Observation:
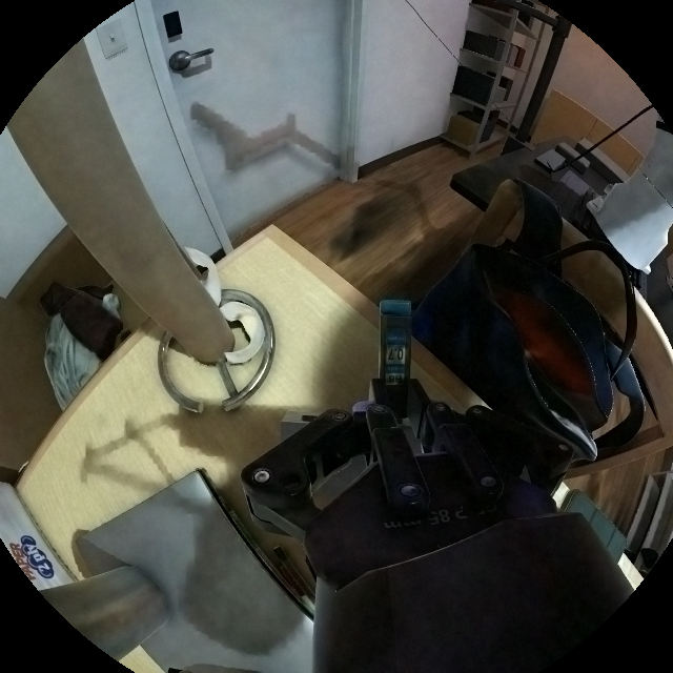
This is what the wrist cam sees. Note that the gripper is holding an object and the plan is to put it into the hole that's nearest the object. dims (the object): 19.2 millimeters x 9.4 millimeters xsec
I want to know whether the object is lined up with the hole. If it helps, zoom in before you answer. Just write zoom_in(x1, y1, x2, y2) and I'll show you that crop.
zoom_in(300, 280, 470, 450)
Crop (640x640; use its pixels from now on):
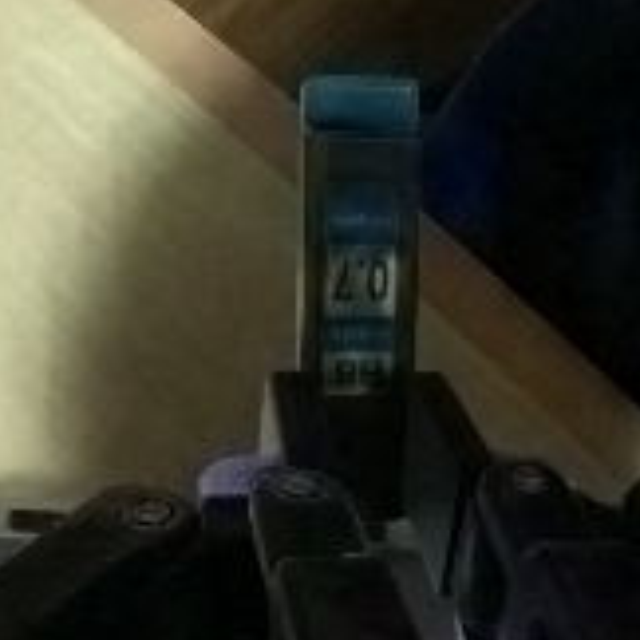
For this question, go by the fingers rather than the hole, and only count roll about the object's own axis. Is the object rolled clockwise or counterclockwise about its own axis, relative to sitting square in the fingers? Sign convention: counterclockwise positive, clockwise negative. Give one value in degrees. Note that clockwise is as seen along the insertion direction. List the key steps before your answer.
Across its leading end, its midline runs from (292, 516) to (402, 514)
Square in the fingers, that would run from (292, 516) to (402, 514)
So it's rolled about 0°
Answer: 0
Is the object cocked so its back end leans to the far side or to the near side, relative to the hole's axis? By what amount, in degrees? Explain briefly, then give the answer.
If it were straight, the object would be seen about 74° from end-on
It's seen about 72° from end-on
Its back end leans 74 - 72 = 2° to the near side, so its leading end points to the far side
Answer: near side, 2°
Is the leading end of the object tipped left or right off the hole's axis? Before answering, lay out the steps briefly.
Leading end at (348, 516)
50 mm back along its center line: (358, 224)
If it were straight, that would be at (366, 224)
The difference has a component of 7.9 px left
At about 5.96 px/mm, that's 7.9 / 5.96 = 1.3 mm
Its back end leans asin(1.3 / 50) = 1° that way, so its leading end points right
Answer: right
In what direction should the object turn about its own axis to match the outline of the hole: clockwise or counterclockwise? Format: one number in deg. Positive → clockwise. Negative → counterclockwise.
-1
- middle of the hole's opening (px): (330, 531)
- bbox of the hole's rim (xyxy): [260, 519, 403, 542]
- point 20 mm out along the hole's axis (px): (338, 419)
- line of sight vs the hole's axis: 73°
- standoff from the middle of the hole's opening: 3.2 mm
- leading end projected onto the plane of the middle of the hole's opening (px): (346, 533)
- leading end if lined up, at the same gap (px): (331, 514)
